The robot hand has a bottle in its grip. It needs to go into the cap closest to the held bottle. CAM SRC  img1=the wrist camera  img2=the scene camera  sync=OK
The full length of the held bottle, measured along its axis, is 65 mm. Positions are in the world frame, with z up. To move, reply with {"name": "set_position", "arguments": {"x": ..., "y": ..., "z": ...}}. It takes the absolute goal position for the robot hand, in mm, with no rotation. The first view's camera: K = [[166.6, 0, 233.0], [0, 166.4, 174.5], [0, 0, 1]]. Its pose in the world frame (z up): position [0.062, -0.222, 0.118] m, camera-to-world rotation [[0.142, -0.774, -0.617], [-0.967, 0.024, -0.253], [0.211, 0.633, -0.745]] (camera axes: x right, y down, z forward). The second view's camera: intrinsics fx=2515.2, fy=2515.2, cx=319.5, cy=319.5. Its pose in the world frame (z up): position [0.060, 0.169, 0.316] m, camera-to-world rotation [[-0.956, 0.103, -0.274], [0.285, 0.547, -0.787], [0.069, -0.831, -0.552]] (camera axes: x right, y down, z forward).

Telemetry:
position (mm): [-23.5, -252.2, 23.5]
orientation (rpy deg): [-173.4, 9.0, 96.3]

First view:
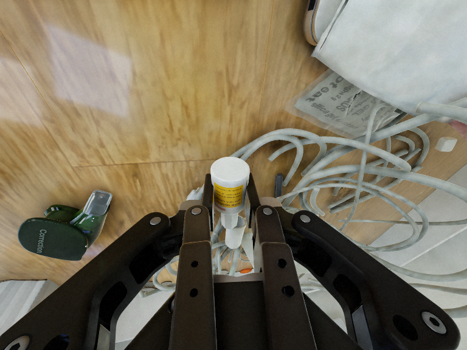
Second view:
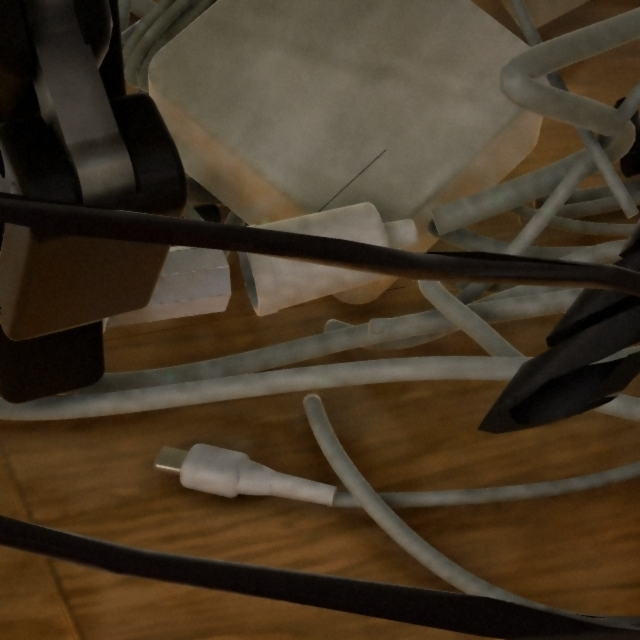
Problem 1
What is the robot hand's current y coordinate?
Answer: -252.2
